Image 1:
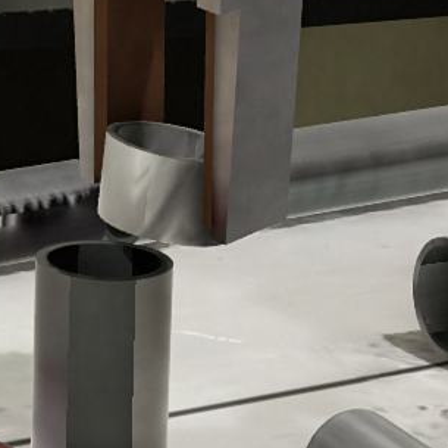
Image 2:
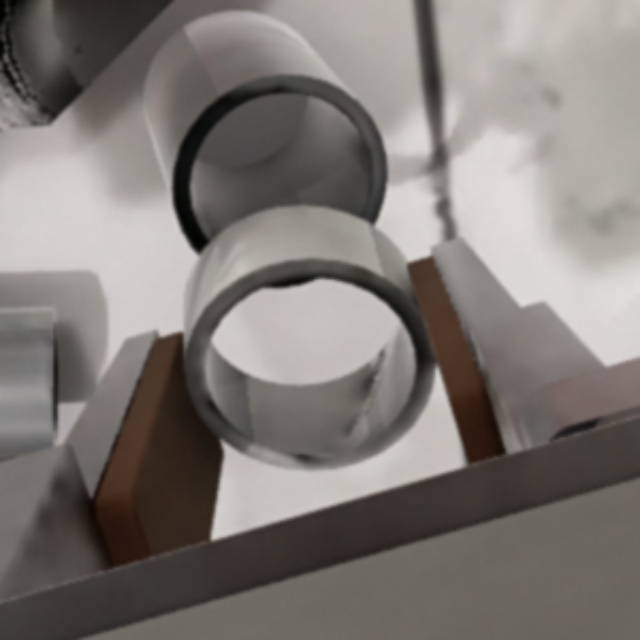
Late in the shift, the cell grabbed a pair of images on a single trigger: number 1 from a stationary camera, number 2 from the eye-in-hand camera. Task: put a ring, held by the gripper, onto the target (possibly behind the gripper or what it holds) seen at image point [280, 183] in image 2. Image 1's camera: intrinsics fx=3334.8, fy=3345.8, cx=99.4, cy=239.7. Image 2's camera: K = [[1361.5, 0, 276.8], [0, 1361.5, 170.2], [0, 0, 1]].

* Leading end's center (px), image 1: (163, 226)
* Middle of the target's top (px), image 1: (104, 259)
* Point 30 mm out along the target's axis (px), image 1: (112, 102)
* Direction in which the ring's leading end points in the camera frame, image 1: [-0.14, 0.94, 0.30]
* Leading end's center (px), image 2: (301, 303)
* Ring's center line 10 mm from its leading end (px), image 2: (307, 344)
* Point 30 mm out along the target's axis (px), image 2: (316, 275)
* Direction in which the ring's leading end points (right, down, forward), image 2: [-0.05, -0.35, 0.94]
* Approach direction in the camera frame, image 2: [-0.11, -0.28, 0.96]
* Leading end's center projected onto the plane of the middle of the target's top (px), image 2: (296, 289)
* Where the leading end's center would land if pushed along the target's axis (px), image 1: (161, 250)

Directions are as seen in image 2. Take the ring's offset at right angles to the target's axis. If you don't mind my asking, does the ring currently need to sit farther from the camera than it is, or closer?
closer

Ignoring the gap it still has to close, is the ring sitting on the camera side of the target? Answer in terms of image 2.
No

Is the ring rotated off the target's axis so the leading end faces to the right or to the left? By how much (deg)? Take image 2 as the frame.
4.5° right

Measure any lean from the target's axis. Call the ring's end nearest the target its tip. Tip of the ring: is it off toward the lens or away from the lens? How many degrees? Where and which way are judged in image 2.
Toward the lens, 2.8°

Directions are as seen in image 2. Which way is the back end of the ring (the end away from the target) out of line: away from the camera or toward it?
Away from the camera

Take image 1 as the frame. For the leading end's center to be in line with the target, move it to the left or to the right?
Left

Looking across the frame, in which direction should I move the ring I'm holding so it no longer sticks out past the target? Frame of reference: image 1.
To the left.
